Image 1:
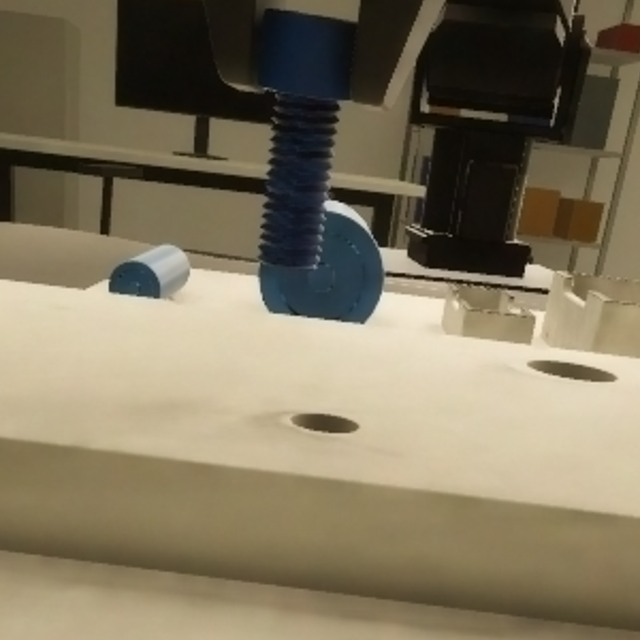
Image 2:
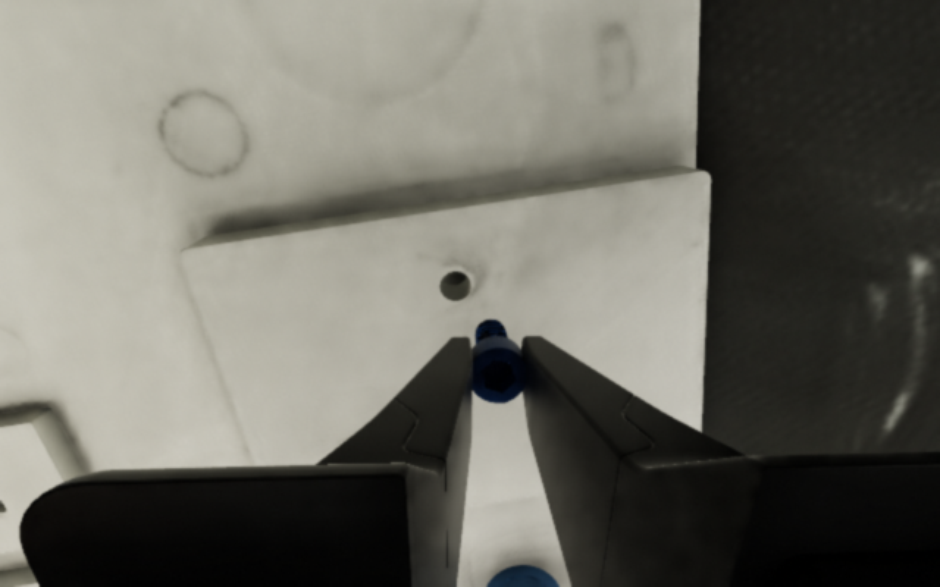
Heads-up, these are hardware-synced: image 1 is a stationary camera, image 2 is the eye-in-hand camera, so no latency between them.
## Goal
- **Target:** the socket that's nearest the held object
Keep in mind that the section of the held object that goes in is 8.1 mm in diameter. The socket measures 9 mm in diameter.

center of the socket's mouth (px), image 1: (325, 422)
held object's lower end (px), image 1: (287, 263)
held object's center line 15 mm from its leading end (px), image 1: (303, 138)
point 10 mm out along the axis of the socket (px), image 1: (334, 345)
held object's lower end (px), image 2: (490, 333)
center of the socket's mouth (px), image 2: (455, 286)
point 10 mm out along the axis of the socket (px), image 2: (456, 298)
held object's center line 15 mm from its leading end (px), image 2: (494, 353)
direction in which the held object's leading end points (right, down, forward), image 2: [-0.02, -0.24, 0.97]
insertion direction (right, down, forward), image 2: [-0.07, -0.35, 0.93]
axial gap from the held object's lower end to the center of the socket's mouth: 18.3 mm
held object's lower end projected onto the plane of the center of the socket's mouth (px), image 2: (484, 307)
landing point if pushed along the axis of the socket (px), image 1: (274, 400)

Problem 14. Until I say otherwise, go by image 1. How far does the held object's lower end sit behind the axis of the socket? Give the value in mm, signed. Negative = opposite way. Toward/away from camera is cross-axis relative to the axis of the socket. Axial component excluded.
8.1

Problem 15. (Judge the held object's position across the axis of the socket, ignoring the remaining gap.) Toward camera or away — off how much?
8.1 mm away from the camera.

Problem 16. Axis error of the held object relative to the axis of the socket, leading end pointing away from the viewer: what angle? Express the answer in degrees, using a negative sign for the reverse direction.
7

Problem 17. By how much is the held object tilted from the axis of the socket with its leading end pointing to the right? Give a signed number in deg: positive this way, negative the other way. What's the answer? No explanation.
-1

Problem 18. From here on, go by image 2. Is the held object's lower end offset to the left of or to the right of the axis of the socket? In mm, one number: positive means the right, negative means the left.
7.2

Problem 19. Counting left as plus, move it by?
7.2 mm
